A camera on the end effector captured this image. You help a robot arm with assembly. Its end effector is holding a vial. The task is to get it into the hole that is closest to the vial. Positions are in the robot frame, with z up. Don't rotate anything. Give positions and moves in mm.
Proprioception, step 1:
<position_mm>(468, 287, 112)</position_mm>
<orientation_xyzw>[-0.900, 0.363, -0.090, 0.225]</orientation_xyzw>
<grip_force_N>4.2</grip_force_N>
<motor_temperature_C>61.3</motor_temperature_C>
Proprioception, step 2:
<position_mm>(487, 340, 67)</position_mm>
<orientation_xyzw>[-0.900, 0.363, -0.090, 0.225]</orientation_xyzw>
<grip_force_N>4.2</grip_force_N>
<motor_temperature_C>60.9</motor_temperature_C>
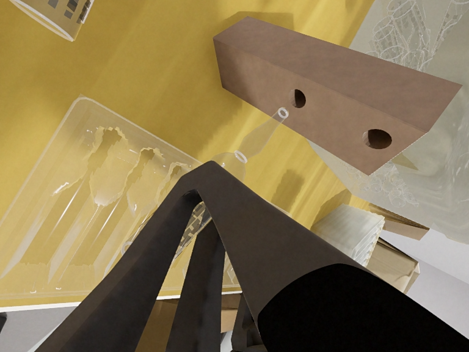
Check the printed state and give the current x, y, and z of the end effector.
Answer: (487, 340, 67)

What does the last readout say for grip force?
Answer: 4.2 N

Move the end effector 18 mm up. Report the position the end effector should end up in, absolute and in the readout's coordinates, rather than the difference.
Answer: (487, 340, 85)
